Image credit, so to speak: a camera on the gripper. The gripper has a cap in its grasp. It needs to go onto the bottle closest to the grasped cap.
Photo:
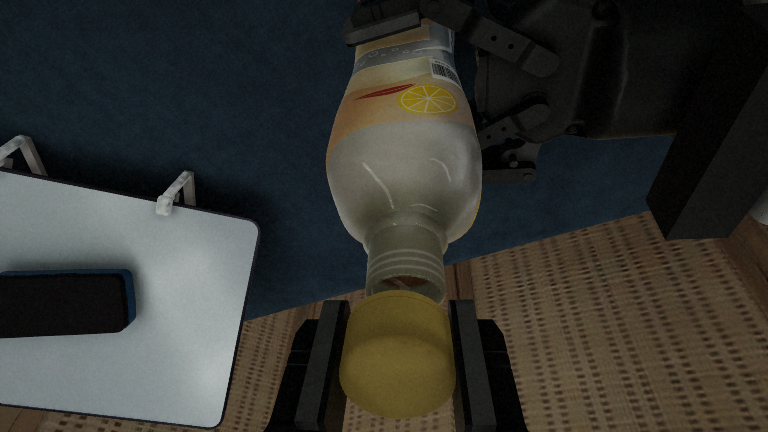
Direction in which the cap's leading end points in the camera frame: [0.06, -0.47, 0.88]

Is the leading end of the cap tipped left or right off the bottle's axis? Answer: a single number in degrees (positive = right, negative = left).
1

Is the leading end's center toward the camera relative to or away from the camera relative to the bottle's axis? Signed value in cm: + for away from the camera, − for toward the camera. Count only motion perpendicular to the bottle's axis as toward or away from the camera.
-0.2

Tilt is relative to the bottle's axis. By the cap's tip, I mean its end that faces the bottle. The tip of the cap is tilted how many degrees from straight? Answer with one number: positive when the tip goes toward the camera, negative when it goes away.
-19°

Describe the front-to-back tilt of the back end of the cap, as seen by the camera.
Leaning toward the camera
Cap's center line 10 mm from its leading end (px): (397, 356)
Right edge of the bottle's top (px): (445, 296)

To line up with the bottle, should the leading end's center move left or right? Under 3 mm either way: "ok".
ok

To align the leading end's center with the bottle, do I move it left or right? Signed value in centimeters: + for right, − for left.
0.2
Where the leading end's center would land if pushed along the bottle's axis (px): (399, 292)
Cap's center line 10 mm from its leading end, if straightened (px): (398, 363)
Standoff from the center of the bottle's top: 1.3 cm
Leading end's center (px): (398, 330)
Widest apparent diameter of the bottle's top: 80 px
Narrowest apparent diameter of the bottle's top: 43 px
